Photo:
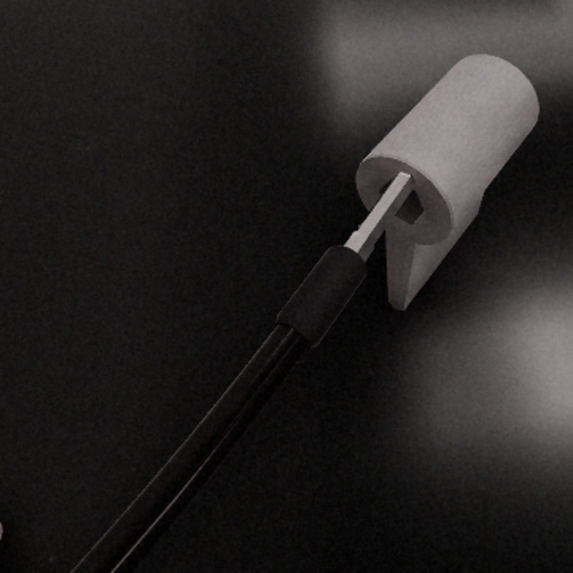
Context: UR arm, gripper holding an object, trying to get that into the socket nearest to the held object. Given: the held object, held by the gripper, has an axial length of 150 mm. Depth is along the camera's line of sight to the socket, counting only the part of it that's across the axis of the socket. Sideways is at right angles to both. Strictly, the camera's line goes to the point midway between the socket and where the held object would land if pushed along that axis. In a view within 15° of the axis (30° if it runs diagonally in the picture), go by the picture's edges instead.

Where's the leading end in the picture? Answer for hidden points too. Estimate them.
[408, 177]
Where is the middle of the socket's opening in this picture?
[401, 202]
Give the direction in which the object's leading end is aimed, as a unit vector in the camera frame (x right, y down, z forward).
[0.52, -0.65, 0.55]
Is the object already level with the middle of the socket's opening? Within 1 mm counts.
Yes
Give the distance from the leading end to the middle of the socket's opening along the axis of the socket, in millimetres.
0.5 mm
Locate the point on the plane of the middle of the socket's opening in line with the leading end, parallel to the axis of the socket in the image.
[409, 175]
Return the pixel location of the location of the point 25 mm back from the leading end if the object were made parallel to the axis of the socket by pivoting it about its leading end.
[319, 276]
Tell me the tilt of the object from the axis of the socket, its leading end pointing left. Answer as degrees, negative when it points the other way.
4
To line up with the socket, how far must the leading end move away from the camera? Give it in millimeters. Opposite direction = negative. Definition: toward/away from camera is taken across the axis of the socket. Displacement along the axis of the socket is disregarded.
7.5
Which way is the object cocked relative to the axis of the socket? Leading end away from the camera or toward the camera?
Away
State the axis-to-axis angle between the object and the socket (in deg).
5°
